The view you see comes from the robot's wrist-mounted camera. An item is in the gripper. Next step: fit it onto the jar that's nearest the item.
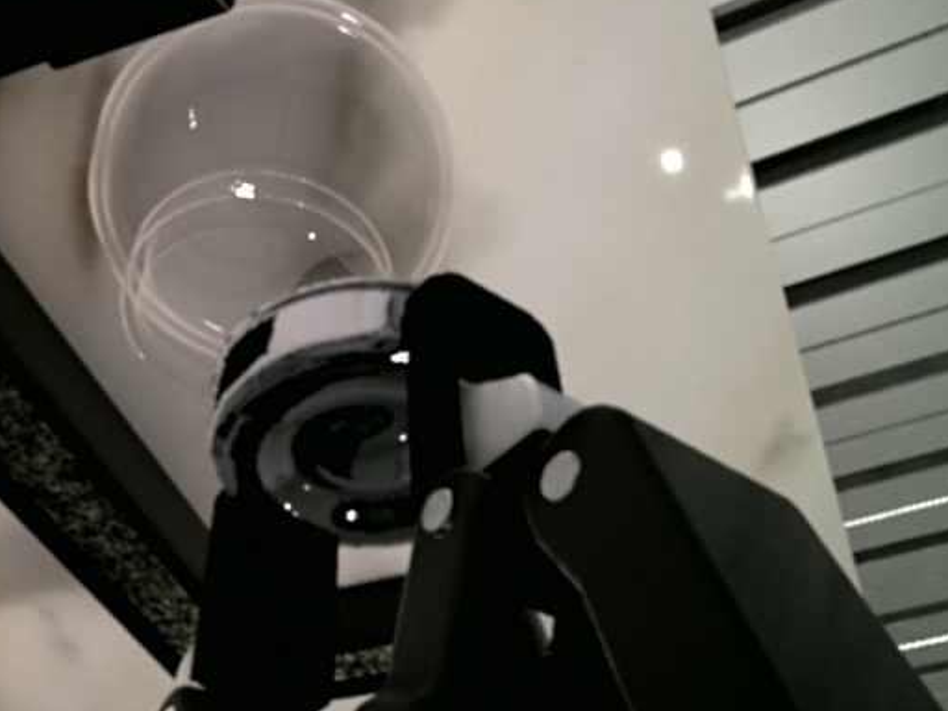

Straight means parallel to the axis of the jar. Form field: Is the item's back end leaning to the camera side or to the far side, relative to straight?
The back end leans 4° to the far side.
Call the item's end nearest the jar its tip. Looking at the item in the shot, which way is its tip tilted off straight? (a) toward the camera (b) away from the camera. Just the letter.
a
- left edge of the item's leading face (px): (210, 385)
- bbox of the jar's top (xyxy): [121, 217, 389, 423]
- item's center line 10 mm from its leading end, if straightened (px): (369, 438)
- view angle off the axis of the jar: 41°
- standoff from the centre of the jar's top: 14.6 mm
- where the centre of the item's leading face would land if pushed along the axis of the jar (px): (370, 337)
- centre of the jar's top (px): (255, 329)
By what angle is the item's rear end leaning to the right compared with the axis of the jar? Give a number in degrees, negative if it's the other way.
+1
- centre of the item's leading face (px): (369, 394)
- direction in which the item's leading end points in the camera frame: [-0.01, -0.70, 0.72]
